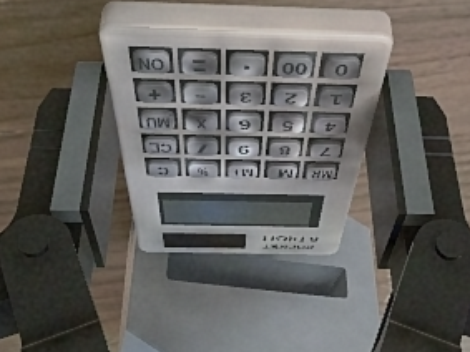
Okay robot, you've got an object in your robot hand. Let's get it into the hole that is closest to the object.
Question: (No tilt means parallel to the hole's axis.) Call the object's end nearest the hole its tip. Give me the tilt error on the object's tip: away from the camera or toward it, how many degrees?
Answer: Away from the camera, 7°

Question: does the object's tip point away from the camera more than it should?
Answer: yes

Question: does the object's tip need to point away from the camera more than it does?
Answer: no

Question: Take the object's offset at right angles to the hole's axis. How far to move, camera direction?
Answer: 10.1 mm away from the camera.

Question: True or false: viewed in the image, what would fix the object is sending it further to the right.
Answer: True

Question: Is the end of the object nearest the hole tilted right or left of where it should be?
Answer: right
